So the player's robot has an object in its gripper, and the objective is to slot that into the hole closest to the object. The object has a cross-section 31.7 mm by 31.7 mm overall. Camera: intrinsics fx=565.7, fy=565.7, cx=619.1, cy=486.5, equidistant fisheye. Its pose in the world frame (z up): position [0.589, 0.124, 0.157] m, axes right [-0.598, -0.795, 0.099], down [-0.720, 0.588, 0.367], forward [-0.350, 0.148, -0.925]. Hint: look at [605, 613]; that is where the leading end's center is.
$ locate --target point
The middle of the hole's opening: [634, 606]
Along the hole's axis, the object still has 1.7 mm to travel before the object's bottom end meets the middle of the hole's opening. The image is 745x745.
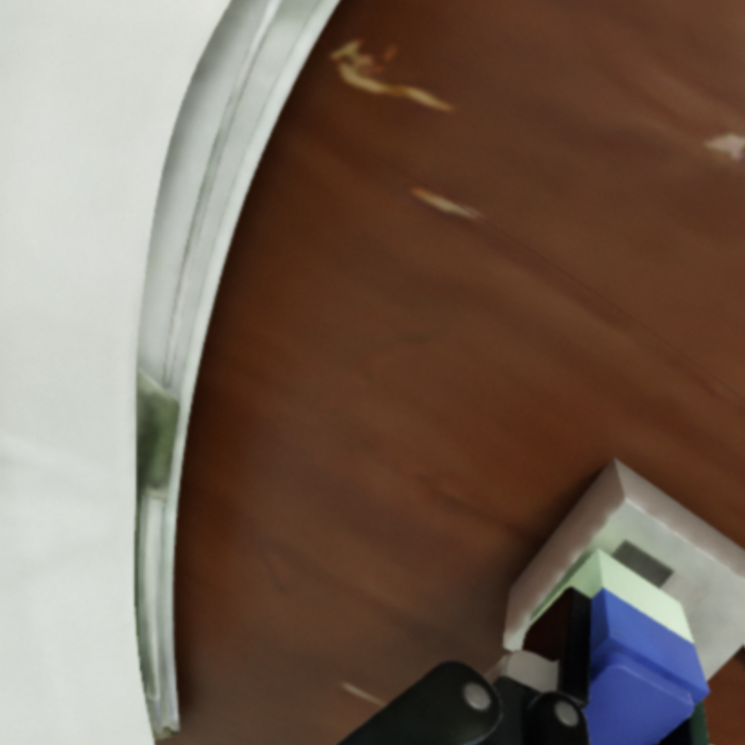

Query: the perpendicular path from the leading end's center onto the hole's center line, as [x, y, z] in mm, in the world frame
[-4.6, -7.3, 0.0]
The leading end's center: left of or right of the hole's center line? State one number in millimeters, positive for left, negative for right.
8.6
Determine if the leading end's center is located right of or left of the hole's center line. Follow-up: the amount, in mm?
8.6 mm left
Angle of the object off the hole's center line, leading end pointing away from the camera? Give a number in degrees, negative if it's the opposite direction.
-1
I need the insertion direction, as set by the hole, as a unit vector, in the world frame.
[0.00, 0.00, -1.00]
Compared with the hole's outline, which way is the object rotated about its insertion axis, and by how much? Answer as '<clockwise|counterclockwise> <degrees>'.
clockwise 2
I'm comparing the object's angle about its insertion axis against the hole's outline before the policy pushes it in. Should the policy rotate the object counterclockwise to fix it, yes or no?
Yes.
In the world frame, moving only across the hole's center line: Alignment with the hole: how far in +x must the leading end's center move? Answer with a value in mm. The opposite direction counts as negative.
-4.6
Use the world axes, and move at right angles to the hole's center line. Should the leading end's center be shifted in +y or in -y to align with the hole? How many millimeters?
7.3 mm -y
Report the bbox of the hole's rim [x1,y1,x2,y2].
[557, 538, 709, 664]
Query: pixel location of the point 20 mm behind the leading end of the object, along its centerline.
[611, 656]
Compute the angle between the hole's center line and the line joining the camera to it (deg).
34
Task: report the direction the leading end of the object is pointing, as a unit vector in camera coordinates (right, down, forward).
[-0.10, -0.39, 0.92]
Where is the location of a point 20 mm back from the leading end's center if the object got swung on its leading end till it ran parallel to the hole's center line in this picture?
[611, 655]
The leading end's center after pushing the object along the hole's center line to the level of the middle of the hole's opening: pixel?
[605, 609]
